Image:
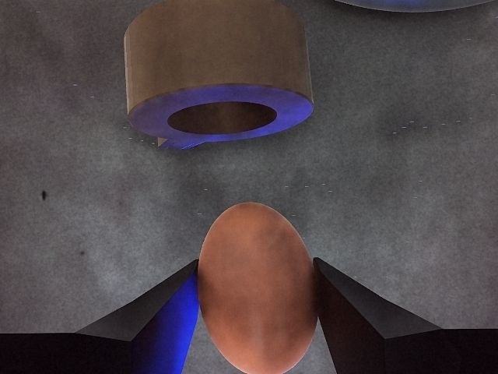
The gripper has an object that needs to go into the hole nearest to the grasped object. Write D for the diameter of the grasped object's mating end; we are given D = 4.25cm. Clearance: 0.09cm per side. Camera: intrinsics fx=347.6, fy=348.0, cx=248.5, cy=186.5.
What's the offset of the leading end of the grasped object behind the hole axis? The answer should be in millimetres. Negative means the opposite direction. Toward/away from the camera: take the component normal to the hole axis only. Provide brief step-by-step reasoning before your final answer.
Leading end at [243, 204], hole at [222, 120]
Gap along the axis ≈ 34.8 mm
Pushed straight in, it lands at [236, 119]
Its miss has a component of 0.4 px toward the viewer
Scale that way ≈ 0.72 px/mm
Offset = 0.4 / 0.72 = 0.6 mm
So: -0.6
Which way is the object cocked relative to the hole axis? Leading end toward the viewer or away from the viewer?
away
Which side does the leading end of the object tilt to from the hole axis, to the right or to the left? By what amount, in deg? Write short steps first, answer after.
Leading end at [243, 204]
50 mm back along its center line: [266, 340]
If it were straight, that would be at [254, 334]
The difference has a component of 10.7 px to the right
At about 2.74 px/mm, that's 10.7 / 2.74 = 3.9 mm
Its back end leans asin(3.9 / 50) = 4° that way, so its leading end points to the left
So: left, 4°
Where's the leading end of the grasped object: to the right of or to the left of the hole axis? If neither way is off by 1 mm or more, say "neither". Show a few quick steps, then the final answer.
Leading end at [243, 204], hole at [222, 120]
Gap along the axis ≈ 34.8 mm
Pushed straight in, it lands at [236, 119]
Its miss has a component of 13.8 px to the right
Scale that way ≈ 2.46 px/mm
Offset = 13.8 / 2.46 = 5.6 mm
So: right
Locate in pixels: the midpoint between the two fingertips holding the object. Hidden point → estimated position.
[257, 273]
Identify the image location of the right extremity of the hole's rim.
[276, 116]
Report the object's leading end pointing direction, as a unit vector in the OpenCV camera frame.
[-0.17, -0.92, 0.35]
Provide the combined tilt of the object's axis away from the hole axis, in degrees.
16°
